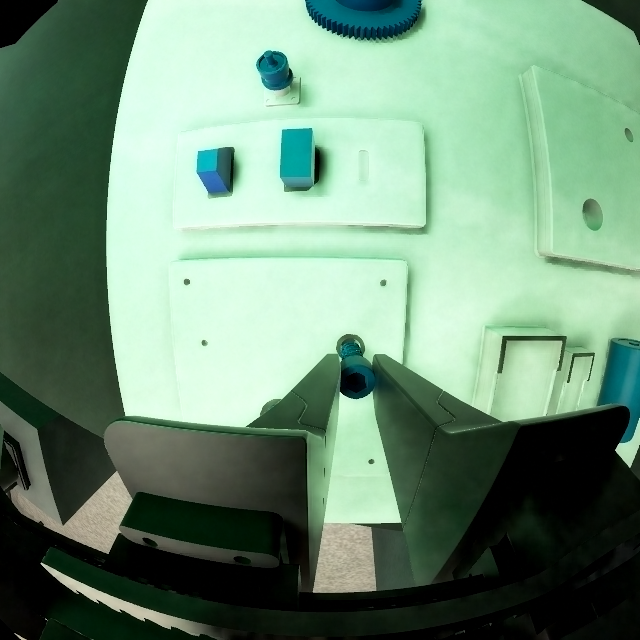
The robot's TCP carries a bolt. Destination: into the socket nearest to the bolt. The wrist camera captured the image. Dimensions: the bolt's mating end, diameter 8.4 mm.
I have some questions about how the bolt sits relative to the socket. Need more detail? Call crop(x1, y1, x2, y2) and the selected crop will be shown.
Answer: crop(310, 310, 410, 410)
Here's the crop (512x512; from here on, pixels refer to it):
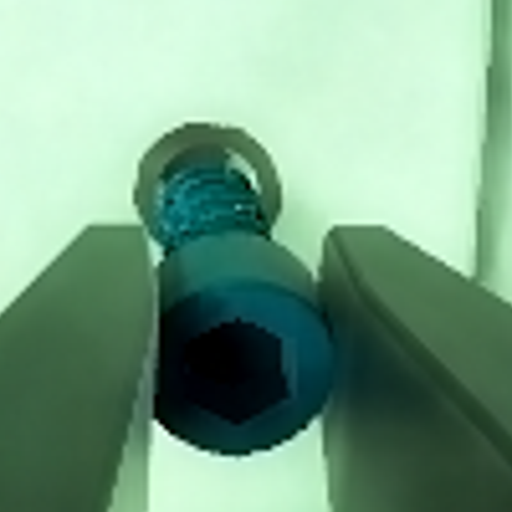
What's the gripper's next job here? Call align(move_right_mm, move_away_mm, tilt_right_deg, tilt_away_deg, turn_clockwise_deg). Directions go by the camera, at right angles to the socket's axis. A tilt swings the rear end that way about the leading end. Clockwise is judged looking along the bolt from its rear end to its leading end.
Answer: align(0.1, 2.2, -1, -6, 0)
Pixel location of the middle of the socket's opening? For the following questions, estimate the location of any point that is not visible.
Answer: (207, 193)
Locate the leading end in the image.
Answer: (208, 208)
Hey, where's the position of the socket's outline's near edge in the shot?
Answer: (201, 144)
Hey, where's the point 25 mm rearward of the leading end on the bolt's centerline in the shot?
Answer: (231, 353)
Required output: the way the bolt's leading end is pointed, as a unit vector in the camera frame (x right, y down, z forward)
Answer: [0.03, -0.29, 0.96]
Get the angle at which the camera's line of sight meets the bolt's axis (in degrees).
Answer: 23°
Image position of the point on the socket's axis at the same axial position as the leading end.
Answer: (211, 234)
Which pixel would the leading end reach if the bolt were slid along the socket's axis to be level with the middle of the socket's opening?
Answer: (203, 169)
